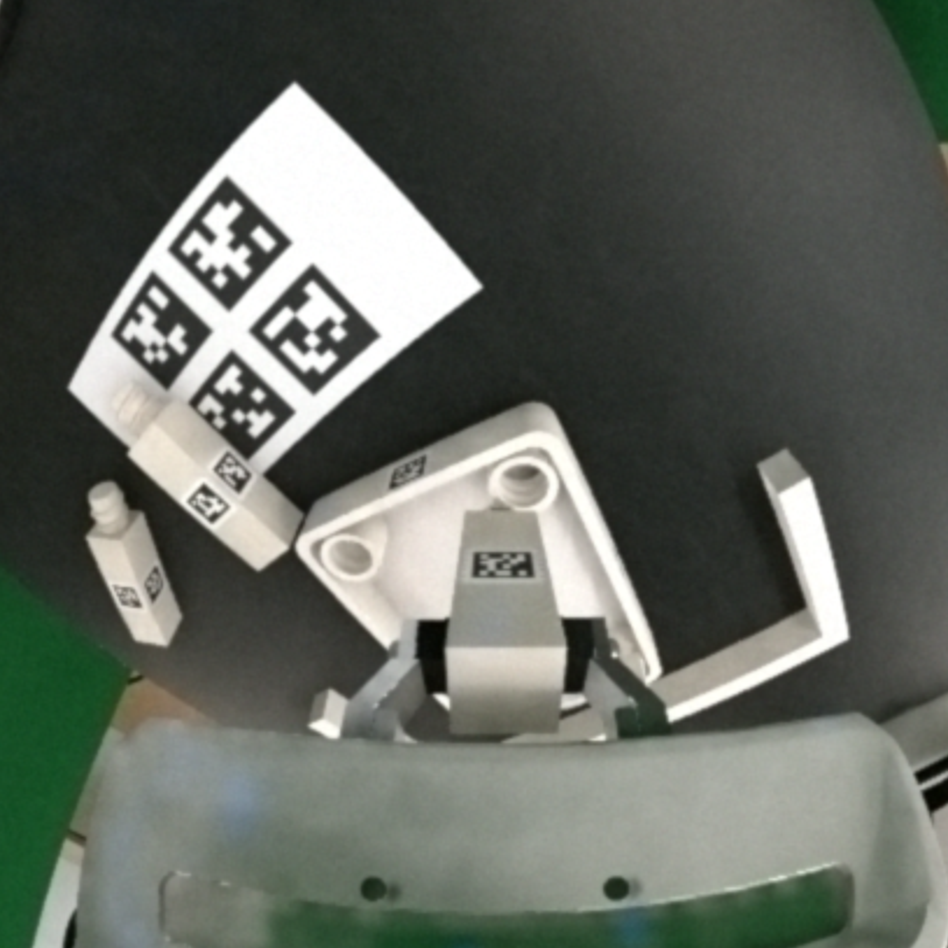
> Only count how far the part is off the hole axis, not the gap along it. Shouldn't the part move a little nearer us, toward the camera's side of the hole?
Yes
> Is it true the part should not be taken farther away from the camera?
Yes
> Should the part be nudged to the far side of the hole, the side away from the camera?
No
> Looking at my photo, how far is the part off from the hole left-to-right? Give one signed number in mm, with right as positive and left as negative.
-11.6 mm
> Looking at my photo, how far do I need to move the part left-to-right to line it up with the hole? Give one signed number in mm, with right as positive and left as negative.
+11.6 mm
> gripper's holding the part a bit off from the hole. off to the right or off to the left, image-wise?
to the left
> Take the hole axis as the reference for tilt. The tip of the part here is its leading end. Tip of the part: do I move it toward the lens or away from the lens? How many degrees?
Toward the lens, 16°
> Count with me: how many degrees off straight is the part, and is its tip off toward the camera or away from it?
16 degrees, away from the camera.
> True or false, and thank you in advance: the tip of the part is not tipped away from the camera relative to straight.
False
